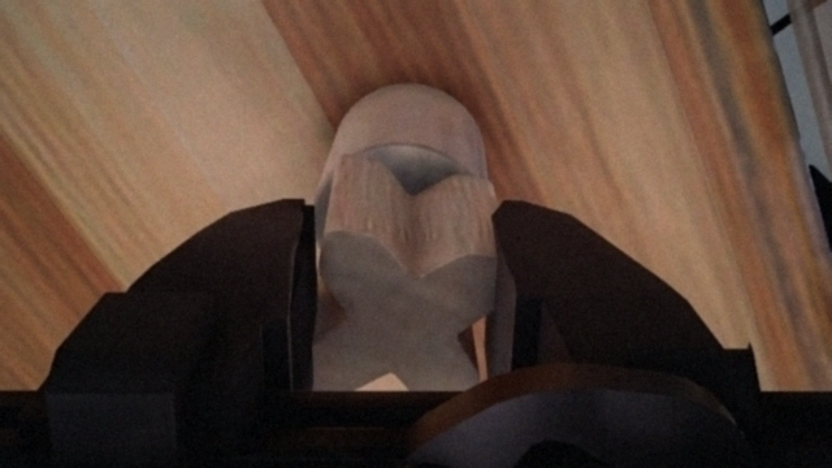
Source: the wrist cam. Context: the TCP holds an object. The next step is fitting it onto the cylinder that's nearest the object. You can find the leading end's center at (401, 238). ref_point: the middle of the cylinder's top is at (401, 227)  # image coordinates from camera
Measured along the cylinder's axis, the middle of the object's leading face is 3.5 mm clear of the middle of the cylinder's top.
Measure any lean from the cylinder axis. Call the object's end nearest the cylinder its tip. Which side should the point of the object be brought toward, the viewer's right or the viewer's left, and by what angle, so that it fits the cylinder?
The viewer's right, 3°

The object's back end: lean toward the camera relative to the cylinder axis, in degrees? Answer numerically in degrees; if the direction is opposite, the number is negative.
1

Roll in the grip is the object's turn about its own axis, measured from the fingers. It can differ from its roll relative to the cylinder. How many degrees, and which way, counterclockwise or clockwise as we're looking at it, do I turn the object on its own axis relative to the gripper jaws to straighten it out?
10 degrees counterclockwise

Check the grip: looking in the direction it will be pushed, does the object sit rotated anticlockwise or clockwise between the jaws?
It sits rotated clockwise between the jaws.

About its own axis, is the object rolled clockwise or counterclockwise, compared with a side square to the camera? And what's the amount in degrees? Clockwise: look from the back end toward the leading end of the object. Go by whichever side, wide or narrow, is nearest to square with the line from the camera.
clockwise, 12°
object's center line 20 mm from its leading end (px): (402, 309)
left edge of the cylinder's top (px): (310, 217)
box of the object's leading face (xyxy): [313, 150, 496, 316]
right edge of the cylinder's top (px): (491, 236)
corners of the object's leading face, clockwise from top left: (338, 150), (496, 179), (457, 316), (313, 293)
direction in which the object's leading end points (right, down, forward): [-0.02, -0.47, 0.88]
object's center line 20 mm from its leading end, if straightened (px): (393, 310)
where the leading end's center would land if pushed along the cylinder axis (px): (402, 227)
